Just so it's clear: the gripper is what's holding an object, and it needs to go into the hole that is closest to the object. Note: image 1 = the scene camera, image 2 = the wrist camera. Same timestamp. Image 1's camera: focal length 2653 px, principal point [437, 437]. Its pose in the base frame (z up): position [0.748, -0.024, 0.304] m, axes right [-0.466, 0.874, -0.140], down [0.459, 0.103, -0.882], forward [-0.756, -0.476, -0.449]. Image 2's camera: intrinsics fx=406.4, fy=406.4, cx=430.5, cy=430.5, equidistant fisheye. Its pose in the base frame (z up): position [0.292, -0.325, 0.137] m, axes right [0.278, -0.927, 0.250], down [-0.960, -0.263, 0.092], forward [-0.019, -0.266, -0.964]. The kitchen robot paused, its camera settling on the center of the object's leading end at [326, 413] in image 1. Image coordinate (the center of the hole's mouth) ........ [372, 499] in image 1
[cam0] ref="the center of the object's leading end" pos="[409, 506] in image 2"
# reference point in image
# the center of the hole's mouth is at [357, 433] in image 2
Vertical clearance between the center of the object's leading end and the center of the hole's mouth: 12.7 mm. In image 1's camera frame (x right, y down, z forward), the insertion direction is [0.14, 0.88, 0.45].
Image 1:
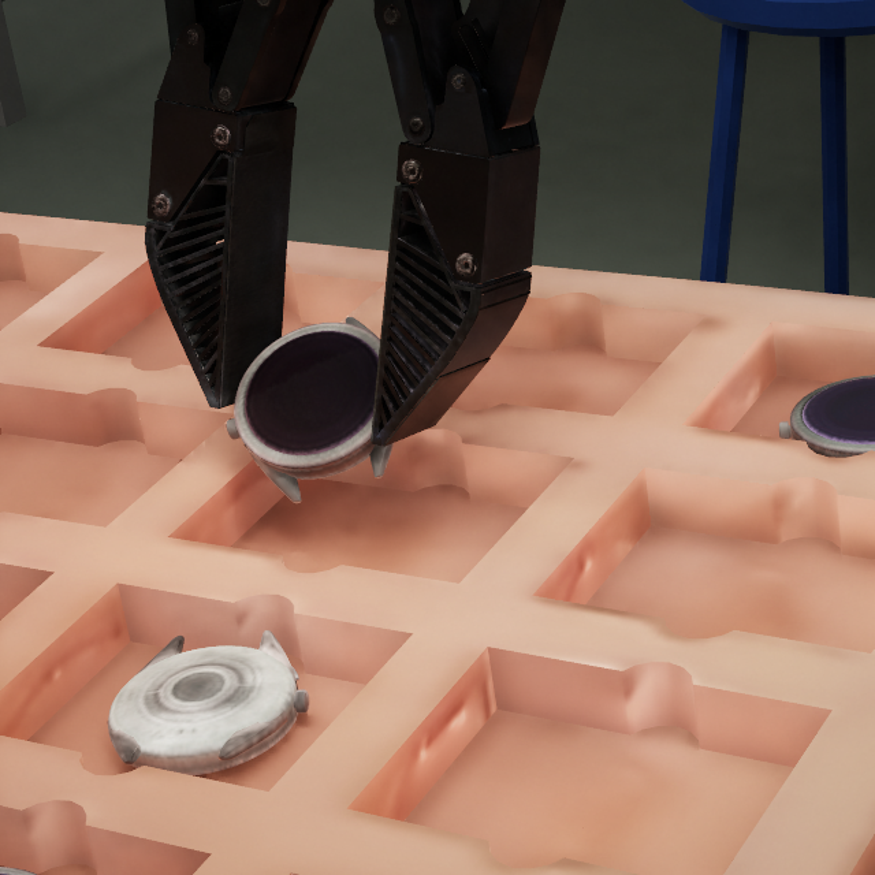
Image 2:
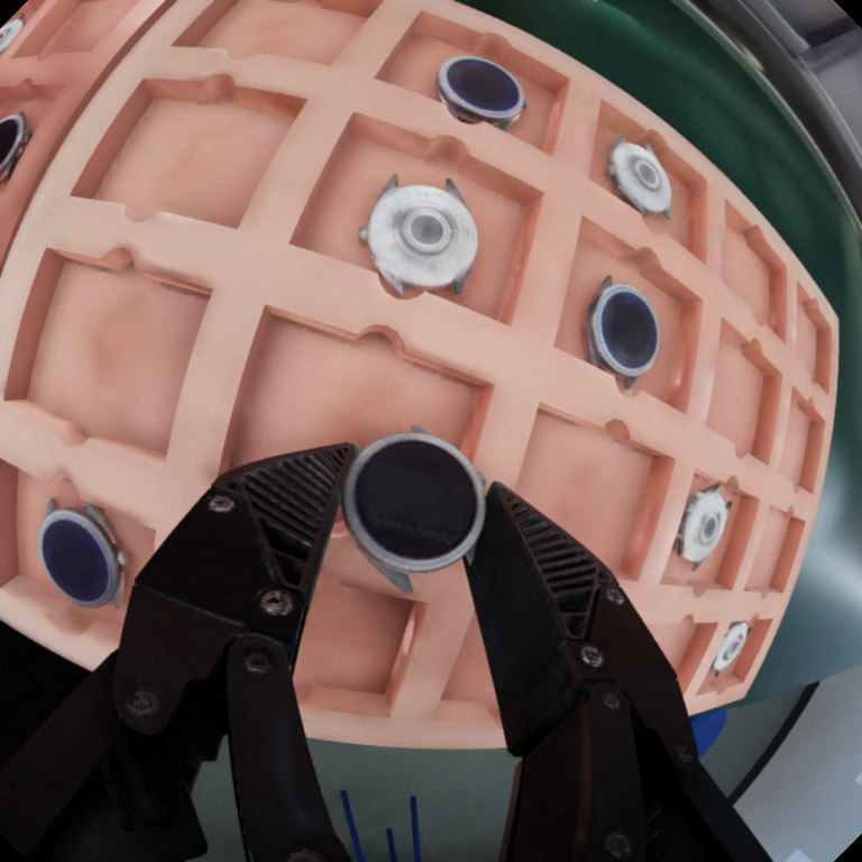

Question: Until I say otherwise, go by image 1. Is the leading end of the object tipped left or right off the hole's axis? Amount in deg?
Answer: 12 deg right
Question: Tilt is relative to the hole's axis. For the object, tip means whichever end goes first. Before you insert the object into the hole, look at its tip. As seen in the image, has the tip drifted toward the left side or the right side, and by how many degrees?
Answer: The right side, 12 degrees
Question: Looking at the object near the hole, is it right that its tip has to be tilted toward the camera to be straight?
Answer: Yes
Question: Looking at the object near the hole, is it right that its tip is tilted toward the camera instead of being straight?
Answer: No
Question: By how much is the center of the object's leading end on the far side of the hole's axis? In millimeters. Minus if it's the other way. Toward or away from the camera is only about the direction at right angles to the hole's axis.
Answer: +24
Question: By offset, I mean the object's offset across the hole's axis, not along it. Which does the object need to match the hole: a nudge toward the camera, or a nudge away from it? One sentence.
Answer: It needs a nudge toward the camera.
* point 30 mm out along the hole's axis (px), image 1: [352, 387]
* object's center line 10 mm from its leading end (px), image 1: [313, 391]
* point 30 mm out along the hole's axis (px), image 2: [366, 446]
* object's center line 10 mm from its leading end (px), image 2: [418, 497]
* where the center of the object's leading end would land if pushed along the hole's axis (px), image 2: [402, 496]
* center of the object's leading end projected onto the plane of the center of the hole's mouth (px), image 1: [335, 458]
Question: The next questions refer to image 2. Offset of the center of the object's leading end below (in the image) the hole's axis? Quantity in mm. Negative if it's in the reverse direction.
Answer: +21
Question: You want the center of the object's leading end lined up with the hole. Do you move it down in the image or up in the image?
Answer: up
